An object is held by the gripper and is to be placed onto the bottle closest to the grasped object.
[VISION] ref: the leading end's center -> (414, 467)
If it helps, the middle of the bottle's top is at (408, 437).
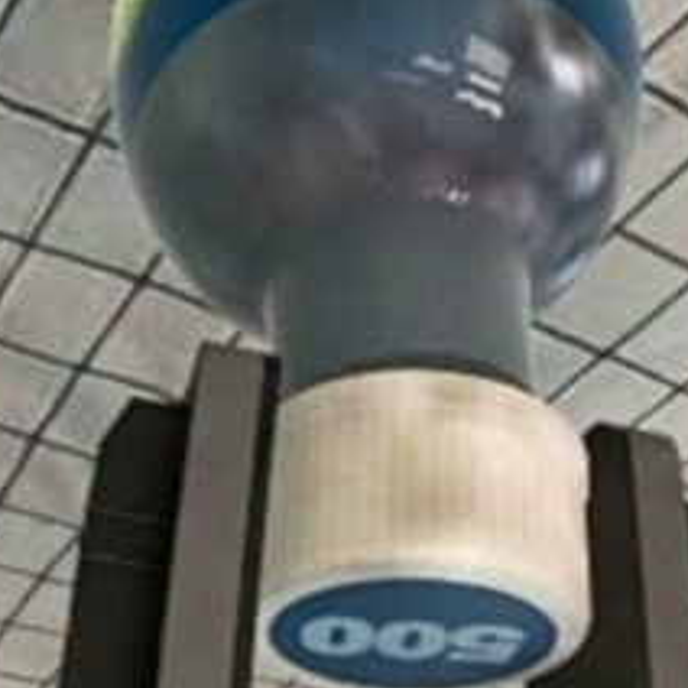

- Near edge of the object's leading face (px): (404, 369)
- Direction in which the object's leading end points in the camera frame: [-0.01, -0.90, 0.44]
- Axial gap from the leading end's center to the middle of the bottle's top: 3.2 mm
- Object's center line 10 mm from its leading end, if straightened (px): (423, 562)
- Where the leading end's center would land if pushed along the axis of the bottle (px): (412, 439)

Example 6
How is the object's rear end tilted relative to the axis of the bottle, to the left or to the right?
Left

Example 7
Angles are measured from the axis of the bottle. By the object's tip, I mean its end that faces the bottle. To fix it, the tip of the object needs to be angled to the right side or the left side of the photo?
It needs to be angled to the left side.

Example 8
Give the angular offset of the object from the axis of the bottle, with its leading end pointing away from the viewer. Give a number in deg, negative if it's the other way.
-3
